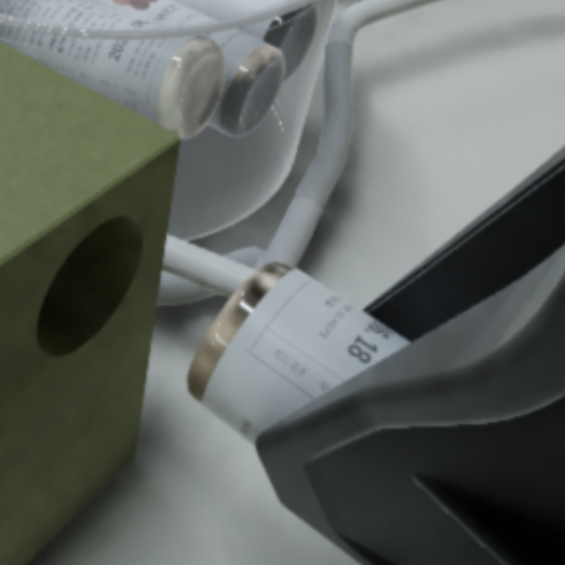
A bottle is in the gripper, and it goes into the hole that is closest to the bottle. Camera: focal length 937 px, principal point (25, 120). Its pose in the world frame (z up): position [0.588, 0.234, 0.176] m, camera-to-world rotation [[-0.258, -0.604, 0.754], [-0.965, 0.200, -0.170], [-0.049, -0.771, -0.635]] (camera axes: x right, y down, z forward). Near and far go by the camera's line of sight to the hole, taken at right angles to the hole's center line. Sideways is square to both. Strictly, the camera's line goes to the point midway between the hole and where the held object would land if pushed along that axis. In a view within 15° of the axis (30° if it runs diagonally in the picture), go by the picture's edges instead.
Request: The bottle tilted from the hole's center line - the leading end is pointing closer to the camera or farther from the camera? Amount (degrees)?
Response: closer, 6°

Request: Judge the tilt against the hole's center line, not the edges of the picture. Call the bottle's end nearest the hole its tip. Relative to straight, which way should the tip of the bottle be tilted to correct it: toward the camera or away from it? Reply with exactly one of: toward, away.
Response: away

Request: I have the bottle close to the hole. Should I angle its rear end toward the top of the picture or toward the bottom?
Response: Top

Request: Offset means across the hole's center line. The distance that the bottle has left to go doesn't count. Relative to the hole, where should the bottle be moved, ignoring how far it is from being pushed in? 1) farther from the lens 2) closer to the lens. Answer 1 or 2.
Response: 2

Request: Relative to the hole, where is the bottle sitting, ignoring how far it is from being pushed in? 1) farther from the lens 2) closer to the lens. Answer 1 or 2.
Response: 1

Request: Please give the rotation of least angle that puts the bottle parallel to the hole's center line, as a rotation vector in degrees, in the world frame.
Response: [-3, 6, -1]

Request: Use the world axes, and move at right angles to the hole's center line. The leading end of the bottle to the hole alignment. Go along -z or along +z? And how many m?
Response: -z, 0.001 m

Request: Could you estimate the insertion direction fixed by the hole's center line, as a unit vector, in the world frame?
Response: [0.86, 0.51, 0.00]

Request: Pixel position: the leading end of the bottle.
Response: (230, 323)

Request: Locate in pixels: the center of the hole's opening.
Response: (92, 287)

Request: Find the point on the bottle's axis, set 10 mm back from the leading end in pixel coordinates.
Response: (289, 365)

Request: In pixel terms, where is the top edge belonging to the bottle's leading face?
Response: (275, 257)

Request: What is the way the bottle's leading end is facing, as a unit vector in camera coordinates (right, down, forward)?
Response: [-0.73, -0.49, 0.47]

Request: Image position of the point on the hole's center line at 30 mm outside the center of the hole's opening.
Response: (260, 401)

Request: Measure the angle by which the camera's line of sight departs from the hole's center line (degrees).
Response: 65°

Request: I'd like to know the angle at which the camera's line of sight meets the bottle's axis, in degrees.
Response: 79°

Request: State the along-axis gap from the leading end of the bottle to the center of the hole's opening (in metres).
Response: 0.020 m

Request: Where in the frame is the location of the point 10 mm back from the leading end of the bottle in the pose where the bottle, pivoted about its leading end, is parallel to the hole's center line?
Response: (290, 361)

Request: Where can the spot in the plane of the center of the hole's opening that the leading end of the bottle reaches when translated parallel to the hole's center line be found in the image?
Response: (123, 255)

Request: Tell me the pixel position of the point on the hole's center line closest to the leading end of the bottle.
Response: (198, 359)
